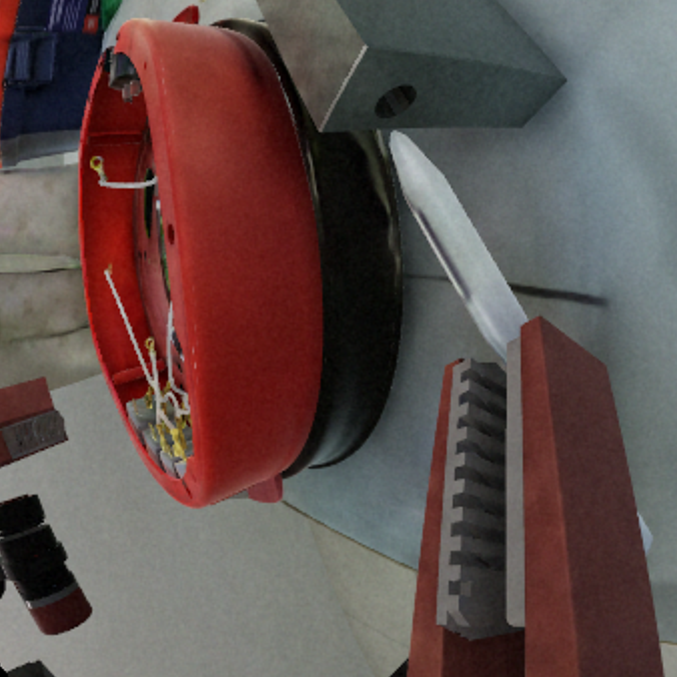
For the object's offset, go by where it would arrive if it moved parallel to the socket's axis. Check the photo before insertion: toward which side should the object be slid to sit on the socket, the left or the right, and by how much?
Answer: The right, 3.5 mm
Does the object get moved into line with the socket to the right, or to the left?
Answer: right
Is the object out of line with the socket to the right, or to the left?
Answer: left
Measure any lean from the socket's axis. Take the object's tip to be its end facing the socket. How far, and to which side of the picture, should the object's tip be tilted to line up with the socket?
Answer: 2° to the left
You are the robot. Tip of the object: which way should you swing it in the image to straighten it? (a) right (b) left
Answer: b
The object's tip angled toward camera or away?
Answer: toward
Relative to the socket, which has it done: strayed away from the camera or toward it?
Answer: away
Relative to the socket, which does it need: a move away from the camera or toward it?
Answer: toward
